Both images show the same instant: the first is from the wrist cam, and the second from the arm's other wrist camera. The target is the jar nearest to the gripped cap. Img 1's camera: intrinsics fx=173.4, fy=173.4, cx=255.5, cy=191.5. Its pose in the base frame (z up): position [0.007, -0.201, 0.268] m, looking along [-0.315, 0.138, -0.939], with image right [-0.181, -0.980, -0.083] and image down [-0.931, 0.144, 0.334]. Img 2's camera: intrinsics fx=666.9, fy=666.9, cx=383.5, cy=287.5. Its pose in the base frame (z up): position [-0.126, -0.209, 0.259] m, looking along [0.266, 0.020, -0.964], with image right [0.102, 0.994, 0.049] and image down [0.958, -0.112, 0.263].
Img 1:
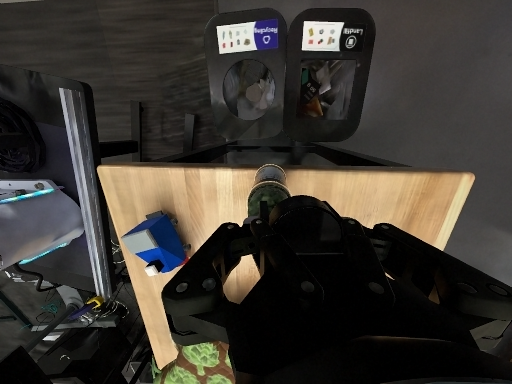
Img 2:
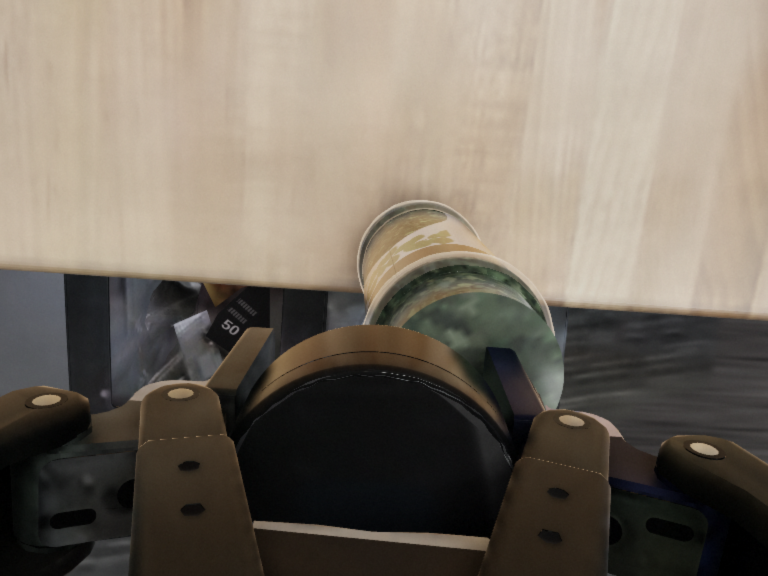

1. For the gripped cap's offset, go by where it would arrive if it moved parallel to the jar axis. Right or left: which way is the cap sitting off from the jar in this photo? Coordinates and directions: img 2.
left

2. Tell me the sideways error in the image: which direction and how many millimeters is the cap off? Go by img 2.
Left, 23 mm

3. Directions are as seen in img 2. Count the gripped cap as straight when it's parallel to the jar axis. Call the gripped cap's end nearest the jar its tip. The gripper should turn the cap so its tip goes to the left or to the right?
So the tip goes to the left.

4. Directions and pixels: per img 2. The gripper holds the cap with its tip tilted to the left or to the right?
The tip is tilted to the right.
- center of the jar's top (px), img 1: (269, 213)
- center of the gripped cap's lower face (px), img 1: (299, 225)
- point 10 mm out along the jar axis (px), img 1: (269, 218)
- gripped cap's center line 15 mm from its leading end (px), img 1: (303, 236)
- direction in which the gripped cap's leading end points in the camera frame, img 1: [0.03, -0.33, 0.94]
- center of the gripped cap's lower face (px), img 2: (371, 452)
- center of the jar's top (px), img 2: (472, 381)
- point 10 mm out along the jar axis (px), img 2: (481, 400)
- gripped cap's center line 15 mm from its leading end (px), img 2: (369, 498)
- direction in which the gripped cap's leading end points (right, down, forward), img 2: [0.01, -0.26, 0.96]
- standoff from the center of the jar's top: 26 mm
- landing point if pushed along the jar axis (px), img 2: (368, 392)
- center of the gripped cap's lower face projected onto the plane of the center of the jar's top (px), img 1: (294, 210)

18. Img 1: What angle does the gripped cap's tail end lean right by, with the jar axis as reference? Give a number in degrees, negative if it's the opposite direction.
3

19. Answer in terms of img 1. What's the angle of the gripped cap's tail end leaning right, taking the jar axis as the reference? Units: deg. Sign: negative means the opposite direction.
3
